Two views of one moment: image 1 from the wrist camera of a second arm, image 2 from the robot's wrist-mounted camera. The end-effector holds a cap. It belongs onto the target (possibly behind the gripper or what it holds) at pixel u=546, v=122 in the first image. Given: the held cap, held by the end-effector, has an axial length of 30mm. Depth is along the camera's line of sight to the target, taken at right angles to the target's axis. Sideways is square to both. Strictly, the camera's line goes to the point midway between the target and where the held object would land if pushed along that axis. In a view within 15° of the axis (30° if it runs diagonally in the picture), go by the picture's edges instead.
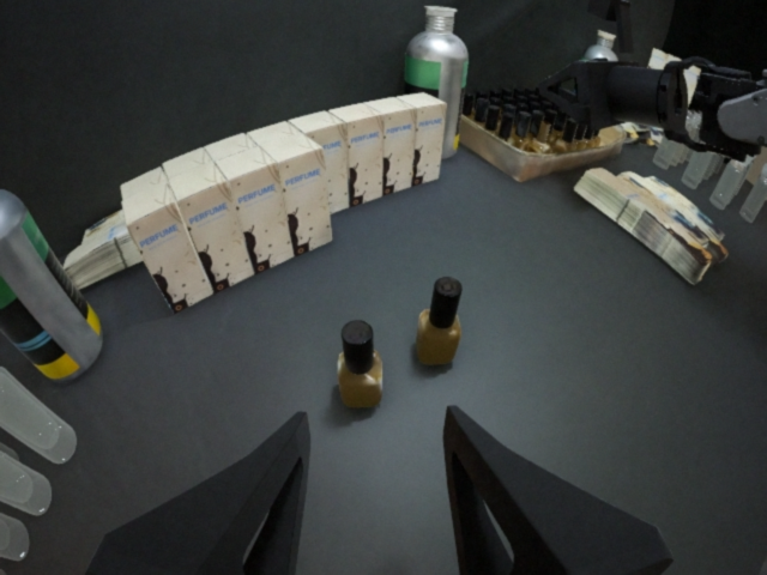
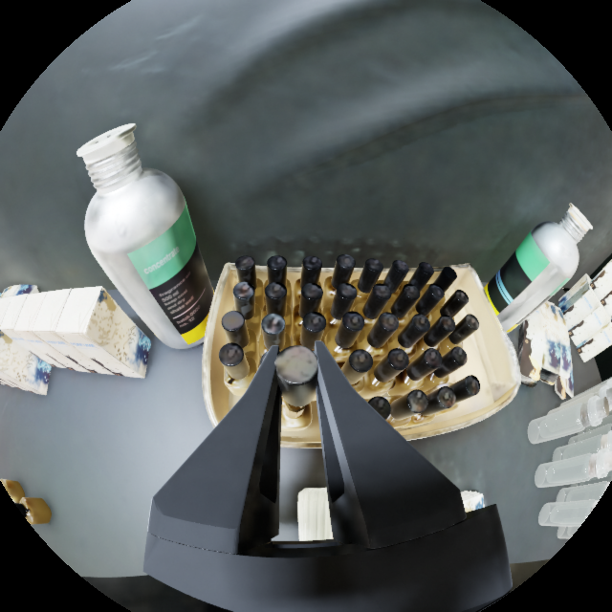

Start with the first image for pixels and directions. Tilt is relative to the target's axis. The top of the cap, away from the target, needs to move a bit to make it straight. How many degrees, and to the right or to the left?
7° to the right
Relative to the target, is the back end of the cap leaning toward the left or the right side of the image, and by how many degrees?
Toward the left side, 7 degrees
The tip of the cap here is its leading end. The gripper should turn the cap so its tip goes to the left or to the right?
So the tip goes to the left.
